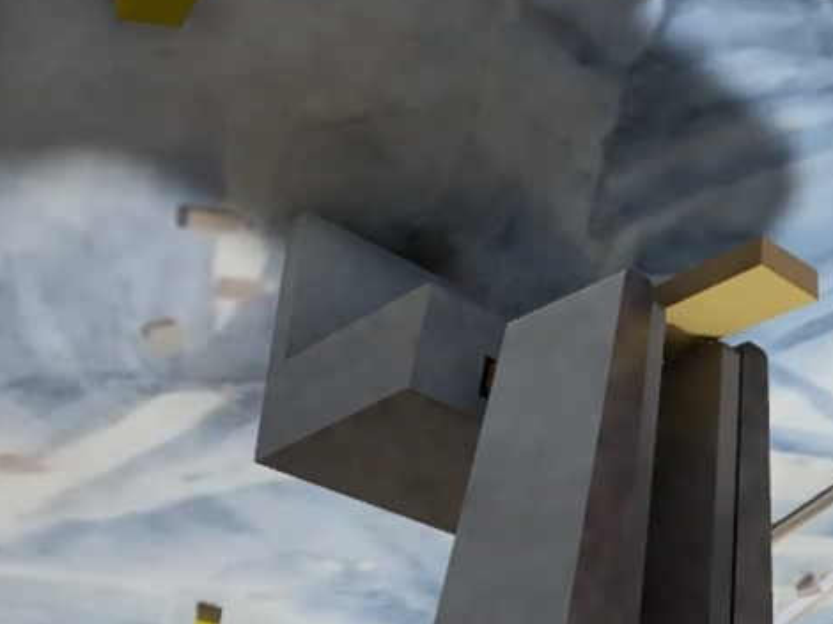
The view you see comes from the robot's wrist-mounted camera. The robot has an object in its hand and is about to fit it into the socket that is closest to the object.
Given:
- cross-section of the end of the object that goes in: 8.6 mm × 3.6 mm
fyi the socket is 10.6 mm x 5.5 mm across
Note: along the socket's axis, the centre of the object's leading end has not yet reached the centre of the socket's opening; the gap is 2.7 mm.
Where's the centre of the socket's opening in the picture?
(513, 389)

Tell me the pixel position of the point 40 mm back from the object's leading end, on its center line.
(748, 287)

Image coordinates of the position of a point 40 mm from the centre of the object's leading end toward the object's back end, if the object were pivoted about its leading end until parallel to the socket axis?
(748, 281)

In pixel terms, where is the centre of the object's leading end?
(510, 389)

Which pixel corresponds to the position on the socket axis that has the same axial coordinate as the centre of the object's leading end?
(527, 383)

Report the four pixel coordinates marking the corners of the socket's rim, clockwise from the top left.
(485, 354), (547, 383), (541, 423), (478, 395)

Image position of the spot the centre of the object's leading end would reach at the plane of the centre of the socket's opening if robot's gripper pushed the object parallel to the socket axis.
(496, 396)

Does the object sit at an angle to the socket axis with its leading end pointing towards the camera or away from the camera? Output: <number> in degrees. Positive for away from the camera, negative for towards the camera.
0.5

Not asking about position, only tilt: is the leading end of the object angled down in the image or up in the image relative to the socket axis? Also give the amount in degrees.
up, 0.8°

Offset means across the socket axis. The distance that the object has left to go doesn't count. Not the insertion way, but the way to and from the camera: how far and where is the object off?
3.1 mm too close to the camera

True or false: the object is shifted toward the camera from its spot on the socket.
True
